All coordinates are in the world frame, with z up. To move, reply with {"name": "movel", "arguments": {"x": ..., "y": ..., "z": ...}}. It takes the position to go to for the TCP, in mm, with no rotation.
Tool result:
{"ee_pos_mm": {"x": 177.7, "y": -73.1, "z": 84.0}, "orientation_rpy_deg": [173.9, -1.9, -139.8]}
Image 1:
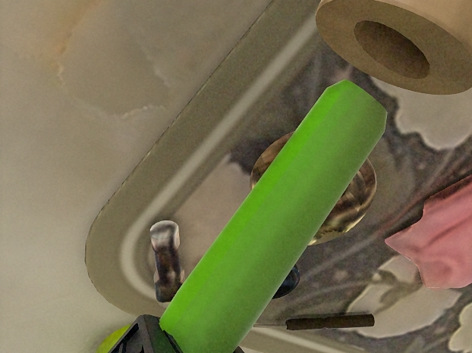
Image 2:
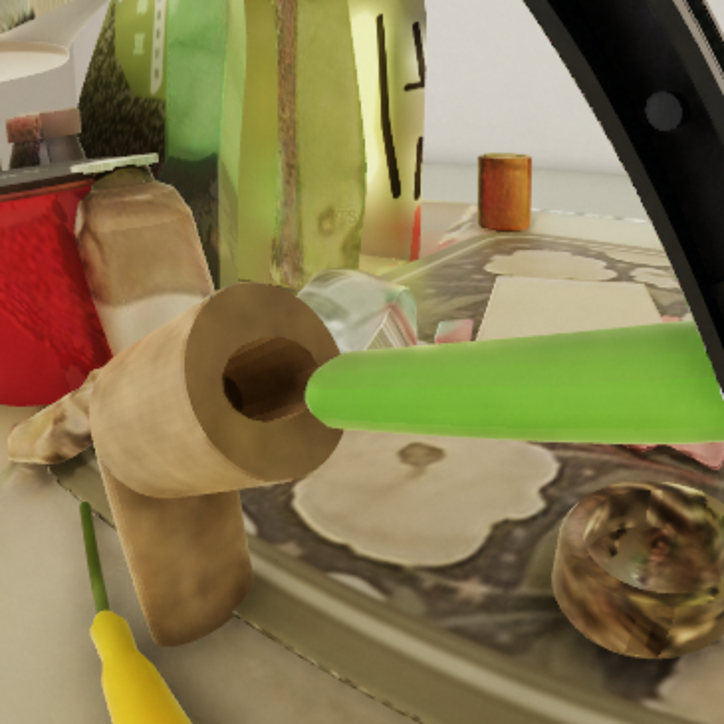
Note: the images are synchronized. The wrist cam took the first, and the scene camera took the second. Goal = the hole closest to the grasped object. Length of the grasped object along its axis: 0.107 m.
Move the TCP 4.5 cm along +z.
{"name": "movel", "arguments": {"x": 177.7, "y": -73.1, "z": 129.0}}

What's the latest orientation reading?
[173.9, -1.9, -139.8]
